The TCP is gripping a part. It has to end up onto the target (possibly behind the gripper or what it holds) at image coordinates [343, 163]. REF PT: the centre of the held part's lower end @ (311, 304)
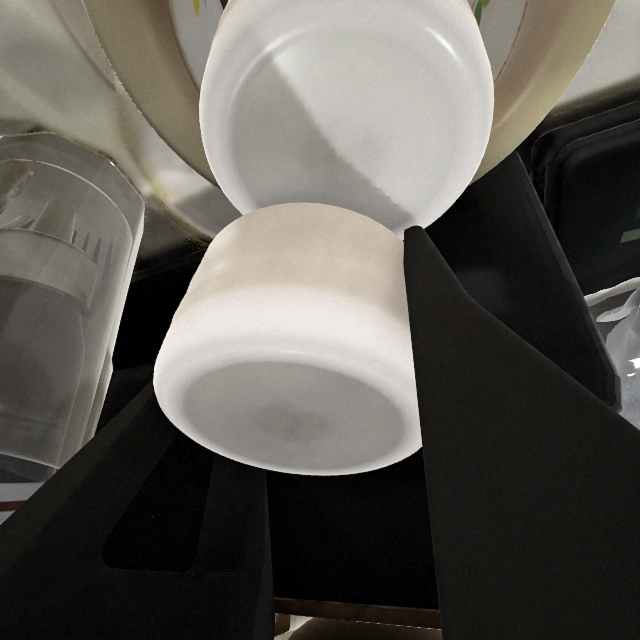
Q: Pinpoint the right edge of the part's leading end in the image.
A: (424, 312)
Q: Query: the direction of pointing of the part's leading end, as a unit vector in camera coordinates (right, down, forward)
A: [0.09, -0.73, 0.68]
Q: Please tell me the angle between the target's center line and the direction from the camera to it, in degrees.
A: 34°
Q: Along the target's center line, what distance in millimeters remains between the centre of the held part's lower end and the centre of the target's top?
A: 9 mm
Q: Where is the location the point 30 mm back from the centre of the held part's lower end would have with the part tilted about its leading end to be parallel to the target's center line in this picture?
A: (306, 429)
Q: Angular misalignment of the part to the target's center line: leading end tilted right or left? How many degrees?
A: right, 4°
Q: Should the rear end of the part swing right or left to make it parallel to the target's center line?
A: right
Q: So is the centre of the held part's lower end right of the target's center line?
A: no
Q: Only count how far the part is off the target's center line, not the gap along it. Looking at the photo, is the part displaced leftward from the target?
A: Yes
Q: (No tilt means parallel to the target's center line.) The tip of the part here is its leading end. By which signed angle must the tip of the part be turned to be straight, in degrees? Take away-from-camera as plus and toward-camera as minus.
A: -10°
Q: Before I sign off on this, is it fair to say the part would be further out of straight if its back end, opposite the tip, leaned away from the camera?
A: No
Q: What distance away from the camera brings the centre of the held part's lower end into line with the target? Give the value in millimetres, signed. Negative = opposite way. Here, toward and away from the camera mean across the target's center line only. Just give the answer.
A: -32
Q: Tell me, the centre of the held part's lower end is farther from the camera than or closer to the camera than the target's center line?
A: farther
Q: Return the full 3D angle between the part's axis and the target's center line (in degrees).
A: 10°
